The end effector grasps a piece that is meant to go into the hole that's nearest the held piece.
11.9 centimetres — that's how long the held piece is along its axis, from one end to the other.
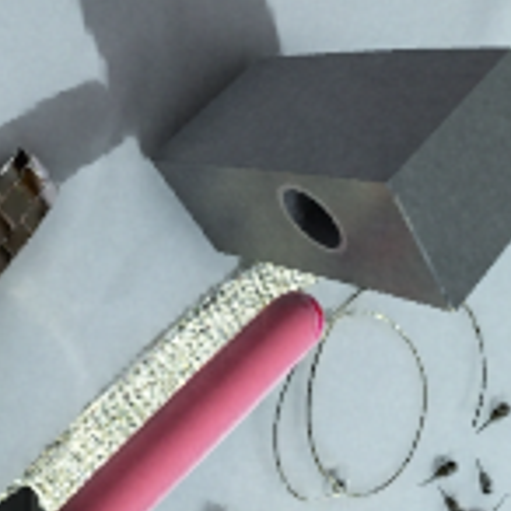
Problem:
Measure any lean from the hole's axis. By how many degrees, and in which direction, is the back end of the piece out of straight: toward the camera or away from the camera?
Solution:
7°, toward the camera
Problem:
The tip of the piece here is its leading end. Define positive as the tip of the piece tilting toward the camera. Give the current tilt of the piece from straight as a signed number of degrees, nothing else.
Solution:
-7
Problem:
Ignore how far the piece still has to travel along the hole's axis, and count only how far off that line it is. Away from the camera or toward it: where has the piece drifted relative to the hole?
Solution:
Away from it
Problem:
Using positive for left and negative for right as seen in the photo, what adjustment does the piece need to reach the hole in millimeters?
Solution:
+12 mm
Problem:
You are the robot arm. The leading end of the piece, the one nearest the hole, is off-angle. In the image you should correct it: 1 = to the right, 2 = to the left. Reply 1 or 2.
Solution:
2
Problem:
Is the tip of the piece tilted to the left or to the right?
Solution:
The tip is tilted to the right.
